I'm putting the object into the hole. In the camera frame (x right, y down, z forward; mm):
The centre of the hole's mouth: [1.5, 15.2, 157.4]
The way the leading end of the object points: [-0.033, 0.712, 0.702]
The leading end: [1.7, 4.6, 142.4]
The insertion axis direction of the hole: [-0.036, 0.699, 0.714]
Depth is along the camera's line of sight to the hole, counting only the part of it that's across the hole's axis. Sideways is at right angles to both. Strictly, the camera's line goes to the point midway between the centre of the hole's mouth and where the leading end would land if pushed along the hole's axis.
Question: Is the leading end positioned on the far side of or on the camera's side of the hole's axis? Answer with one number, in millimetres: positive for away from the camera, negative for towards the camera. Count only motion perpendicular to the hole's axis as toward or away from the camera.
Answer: -2.9
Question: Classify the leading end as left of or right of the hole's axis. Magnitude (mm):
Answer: Left, 0.3 mm
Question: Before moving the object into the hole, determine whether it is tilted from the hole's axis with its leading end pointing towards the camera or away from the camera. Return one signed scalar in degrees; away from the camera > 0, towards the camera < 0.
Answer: -1
